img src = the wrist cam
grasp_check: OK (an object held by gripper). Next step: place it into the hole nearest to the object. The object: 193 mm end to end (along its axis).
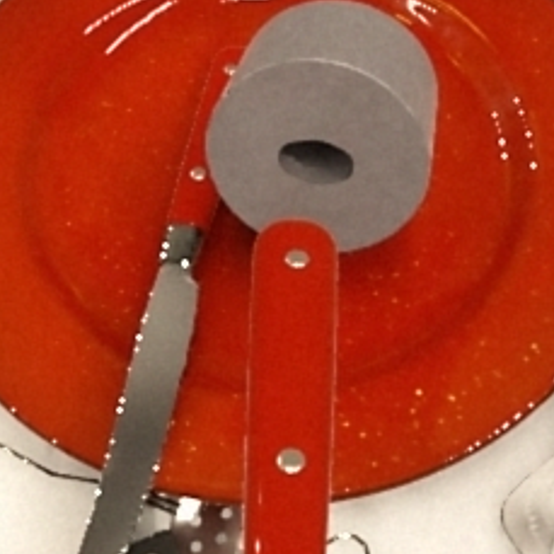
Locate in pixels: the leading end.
[296, 225]

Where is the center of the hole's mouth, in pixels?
[315, 162]

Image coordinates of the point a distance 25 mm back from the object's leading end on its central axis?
[293, 304]

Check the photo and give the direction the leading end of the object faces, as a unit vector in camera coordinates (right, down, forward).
[0.06, -0.76, 0.65]

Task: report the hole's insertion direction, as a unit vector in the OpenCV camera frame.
[0.22, -0.67, 0.71]

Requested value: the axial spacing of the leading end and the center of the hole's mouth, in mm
35.1

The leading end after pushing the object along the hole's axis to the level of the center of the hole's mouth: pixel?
[319, 148]

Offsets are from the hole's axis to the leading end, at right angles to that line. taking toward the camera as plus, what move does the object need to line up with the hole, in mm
-4.5 mm

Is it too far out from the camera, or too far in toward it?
Too far in toward the camera, 4.5 mm.

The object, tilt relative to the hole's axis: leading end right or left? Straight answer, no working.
Left

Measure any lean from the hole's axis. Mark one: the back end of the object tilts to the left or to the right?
right

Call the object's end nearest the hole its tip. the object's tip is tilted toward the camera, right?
yes

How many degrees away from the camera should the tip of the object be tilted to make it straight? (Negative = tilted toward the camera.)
4°
